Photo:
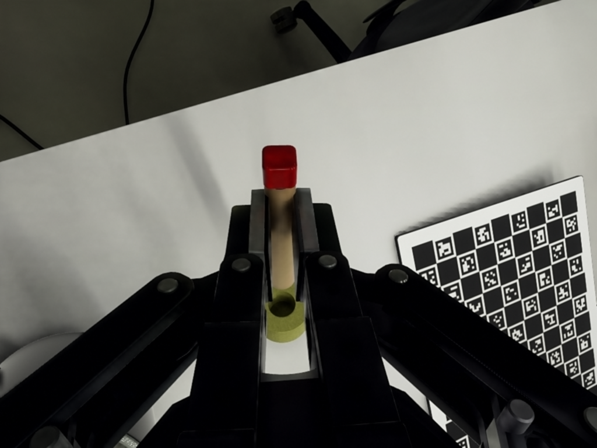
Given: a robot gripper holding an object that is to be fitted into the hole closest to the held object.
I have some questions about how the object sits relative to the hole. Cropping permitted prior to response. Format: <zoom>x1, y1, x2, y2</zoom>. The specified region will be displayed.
<zoom>210, 200, 370, 360</zoom>
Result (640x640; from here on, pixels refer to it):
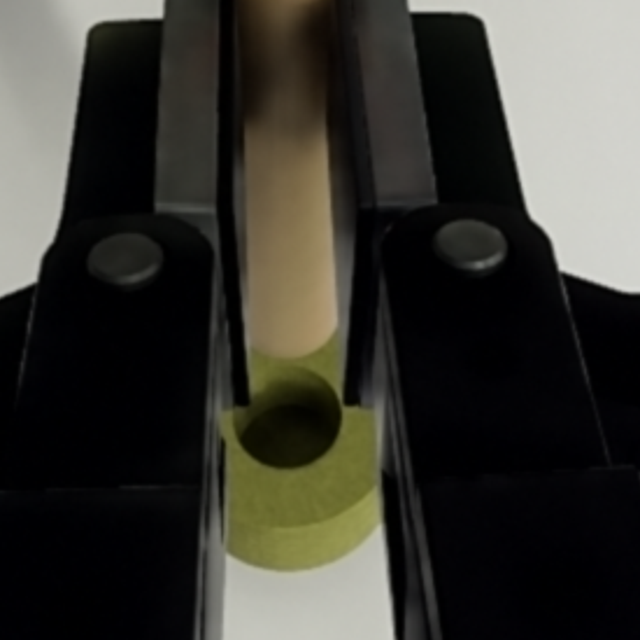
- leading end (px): [287, 310]
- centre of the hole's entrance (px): [287, 416]
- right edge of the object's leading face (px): [338, 307]
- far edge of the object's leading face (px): [284, 264]
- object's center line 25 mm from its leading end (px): [284, 207]
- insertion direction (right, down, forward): [-0.01, 0.57, 0.82]
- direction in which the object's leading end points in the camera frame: [-0.03, 0.57, 0.82]
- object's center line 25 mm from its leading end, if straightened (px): [281, 208]
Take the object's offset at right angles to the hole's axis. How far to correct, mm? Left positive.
0.7 mm
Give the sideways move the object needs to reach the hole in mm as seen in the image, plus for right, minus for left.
-0.7 mm
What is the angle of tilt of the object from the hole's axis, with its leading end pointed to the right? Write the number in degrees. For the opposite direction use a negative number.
-1
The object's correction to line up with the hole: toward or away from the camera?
Away
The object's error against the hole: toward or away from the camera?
Toward
